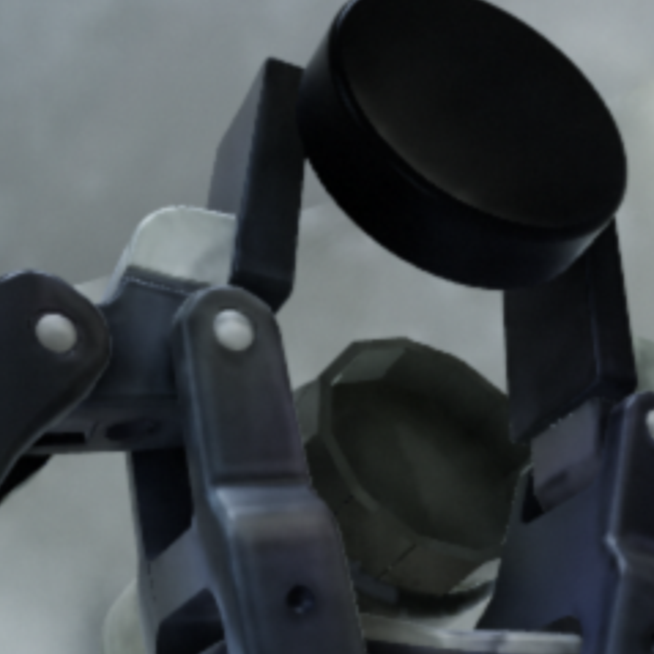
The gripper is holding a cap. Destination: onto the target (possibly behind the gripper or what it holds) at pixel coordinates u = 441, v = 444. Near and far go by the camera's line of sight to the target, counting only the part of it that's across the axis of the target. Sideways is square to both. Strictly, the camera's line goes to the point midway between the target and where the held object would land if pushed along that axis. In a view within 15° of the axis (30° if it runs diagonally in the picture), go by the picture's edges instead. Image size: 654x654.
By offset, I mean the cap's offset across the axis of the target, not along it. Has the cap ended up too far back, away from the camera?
Yes
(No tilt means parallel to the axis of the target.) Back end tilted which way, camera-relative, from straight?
Toward the camera.
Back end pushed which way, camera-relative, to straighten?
Away from the camera.
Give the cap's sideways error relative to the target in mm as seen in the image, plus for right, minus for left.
-25.8 mm
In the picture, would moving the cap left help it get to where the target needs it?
No
